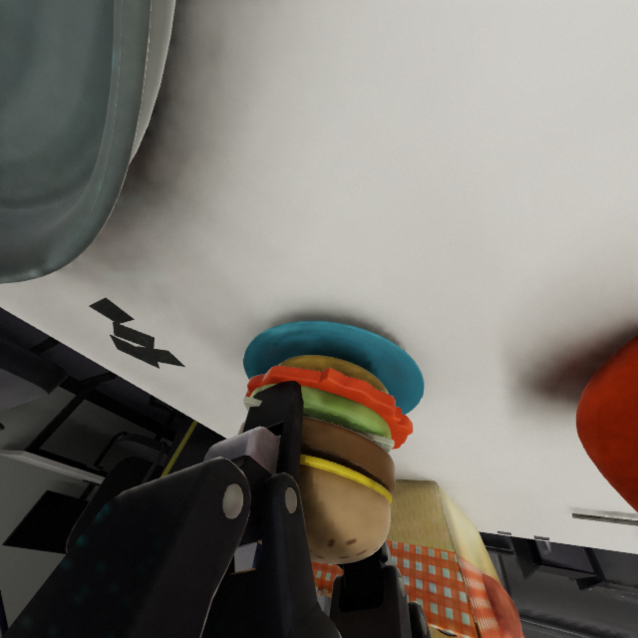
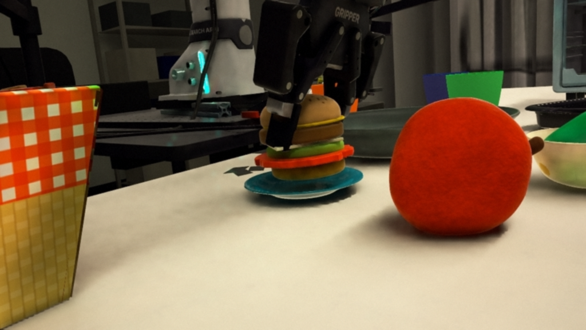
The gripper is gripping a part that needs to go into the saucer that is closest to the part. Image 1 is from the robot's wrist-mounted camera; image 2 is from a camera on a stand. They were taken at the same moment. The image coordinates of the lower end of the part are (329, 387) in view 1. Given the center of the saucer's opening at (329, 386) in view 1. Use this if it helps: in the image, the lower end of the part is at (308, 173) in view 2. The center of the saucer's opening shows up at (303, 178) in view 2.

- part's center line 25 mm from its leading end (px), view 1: (319, 435)
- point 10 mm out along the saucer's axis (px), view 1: (326, 403)
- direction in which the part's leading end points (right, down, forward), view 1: [0.21, -0.70, 0.69]
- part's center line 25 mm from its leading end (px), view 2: (305, 143)
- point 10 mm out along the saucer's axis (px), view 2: (302, 166)
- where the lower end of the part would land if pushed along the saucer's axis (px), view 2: (309, 177)
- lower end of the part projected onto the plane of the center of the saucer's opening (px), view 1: (330, 381)

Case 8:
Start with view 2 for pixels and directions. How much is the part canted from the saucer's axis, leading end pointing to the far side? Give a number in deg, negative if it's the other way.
-1

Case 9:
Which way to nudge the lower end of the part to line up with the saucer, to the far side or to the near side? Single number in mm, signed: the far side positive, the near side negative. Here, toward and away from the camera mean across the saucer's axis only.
-1.8
